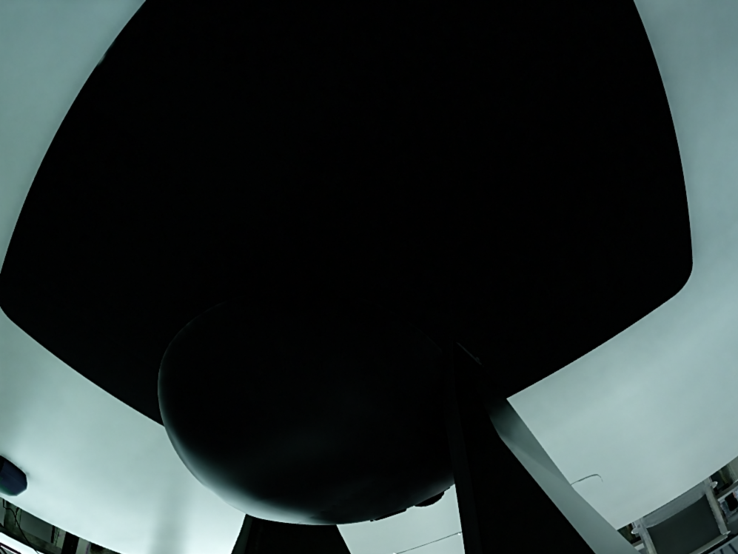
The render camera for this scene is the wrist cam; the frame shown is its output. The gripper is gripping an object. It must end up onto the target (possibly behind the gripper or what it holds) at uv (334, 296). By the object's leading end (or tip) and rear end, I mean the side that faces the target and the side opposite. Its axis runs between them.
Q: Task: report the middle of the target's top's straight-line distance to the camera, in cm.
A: 12.4 cm

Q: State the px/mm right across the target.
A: 3.1

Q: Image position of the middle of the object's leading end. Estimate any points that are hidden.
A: (346, 390)

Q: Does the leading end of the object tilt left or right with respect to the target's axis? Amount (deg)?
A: 6° left

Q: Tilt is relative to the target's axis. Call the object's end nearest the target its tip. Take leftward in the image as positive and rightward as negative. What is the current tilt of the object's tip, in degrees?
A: 6°

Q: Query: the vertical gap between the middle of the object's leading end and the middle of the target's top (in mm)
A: 34.0

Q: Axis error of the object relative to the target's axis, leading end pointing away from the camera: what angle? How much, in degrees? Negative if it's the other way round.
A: -8

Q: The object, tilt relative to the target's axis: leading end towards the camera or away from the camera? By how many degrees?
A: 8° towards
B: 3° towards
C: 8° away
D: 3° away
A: A

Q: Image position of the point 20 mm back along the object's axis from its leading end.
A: (357, 459)

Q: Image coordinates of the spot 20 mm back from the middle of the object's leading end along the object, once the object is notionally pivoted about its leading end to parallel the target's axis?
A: (349, 456)

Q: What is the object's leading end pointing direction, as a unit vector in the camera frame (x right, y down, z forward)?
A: [-0.18, -0.71, 0.68]

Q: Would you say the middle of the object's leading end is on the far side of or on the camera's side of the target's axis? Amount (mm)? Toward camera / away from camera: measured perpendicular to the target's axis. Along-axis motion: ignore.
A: 5.2 mm to the far side

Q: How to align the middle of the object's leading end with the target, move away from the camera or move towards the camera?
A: Towards

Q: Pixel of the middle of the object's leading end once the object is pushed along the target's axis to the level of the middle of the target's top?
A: (344, 308)
